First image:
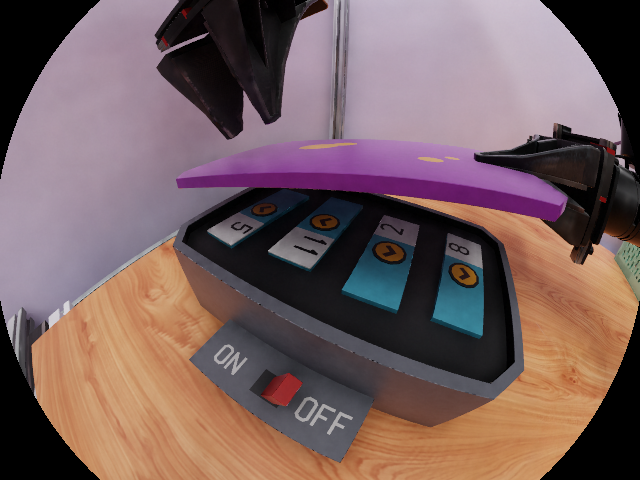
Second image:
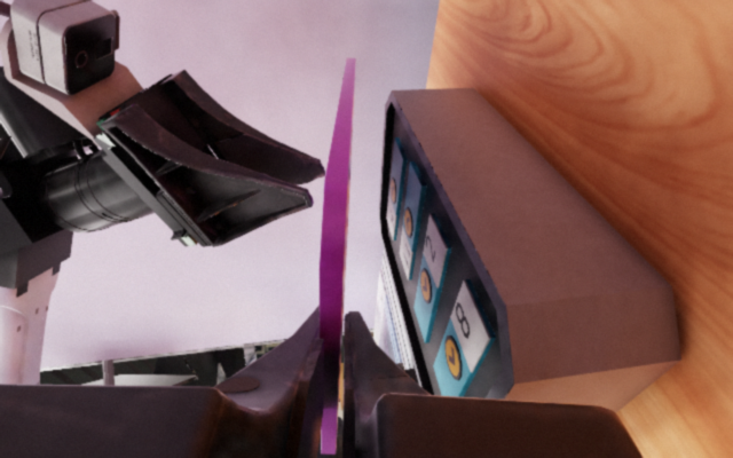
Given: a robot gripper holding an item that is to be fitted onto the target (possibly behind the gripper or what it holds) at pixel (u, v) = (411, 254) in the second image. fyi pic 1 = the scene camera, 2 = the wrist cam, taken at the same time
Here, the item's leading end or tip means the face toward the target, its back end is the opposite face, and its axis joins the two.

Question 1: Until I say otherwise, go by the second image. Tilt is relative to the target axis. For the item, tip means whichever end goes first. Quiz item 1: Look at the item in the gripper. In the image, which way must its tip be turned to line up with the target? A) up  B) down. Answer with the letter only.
A
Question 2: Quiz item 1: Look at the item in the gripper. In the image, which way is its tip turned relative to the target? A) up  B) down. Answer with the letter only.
B
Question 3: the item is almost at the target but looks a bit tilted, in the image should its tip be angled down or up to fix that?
its tip should be angled up.
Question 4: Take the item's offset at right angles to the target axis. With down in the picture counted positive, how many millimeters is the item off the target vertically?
-25.5 mm
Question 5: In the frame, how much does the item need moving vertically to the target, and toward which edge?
25.5 mm, toward the bottom edge
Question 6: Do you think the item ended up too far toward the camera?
Yes
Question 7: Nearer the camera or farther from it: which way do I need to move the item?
Farther from it.
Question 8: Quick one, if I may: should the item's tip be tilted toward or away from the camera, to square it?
Away
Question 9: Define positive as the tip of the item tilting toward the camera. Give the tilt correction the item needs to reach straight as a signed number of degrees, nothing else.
-4
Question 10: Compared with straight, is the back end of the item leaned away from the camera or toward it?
Away from the camera
